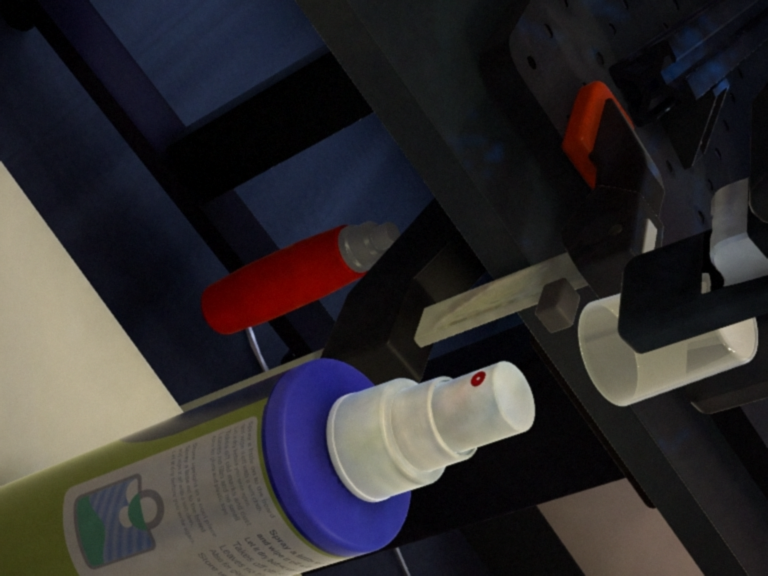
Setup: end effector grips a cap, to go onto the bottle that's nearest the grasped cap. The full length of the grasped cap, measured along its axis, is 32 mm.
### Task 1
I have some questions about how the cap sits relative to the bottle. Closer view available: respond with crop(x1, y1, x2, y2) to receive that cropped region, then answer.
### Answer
crop(420, 260, 680, 520)
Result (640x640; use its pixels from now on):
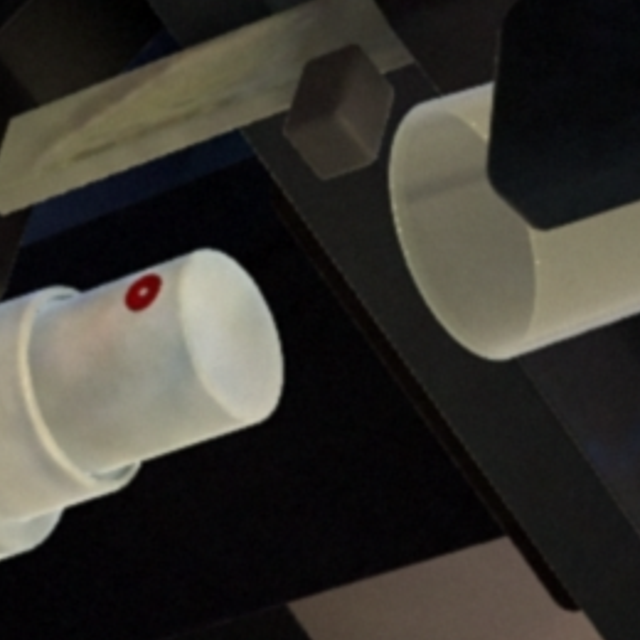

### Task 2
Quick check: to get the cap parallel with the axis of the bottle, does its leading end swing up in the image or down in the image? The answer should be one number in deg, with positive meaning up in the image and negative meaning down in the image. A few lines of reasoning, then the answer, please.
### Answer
Leading end at (465, 230)
10 mm back along its center line: (559, 199)
If it were straight, that would be at (561, 196)
The difference has a component of 2.4 px down in the image
At about 11.21 px/mm, that's 2.4 / 11.21 = 0.2 mm
Its back end leans asin(0.2 / 10) = 1° that way, so its leading end points up in the image
Answer: -1

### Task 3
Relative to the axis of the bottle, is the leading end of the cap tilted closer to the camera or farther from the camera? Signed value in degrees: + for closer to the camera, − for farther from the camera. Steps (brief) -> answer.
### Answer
Leading end at (465, 230)
10 mm back along its center line: (559, 199)
If it were straight, that would be at (561, 196)
The difference has a component of 2.2 px closer to the camera
At about 4.67 px/mm, that's 2.2 / 4.67 = 0.5 mm
Its back end leans asin(0.5 / 10) = 3° that way, so its leading end points farther from the camera
Answer: -3
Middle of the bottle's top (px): (235, 333)
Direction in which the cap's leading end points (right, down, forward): [-0.75, 0.30, 0.59]
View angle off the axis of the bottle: 60°
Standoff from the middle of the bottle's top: 26.0 mm
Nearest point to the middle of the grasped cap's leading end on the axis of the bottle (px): (468, 252)
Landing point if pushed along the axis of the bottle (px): (232, 312)
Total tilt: 3°
